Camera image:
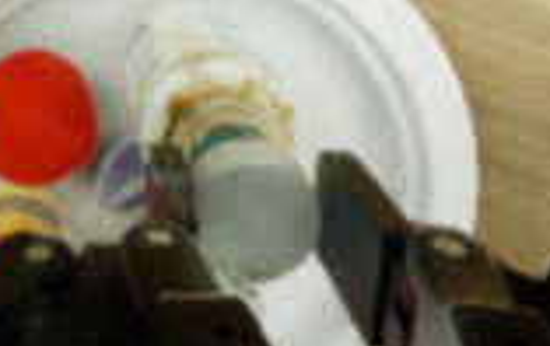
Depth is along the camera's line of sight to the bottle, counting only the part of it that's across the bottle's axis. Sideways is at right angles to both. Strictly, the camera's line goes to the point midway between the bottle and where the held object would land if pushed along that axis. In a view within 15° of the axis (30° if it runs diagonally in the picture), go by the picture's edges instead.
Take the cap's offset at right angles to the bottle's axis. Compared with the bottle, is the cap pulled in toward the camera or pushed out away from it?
Pulled in
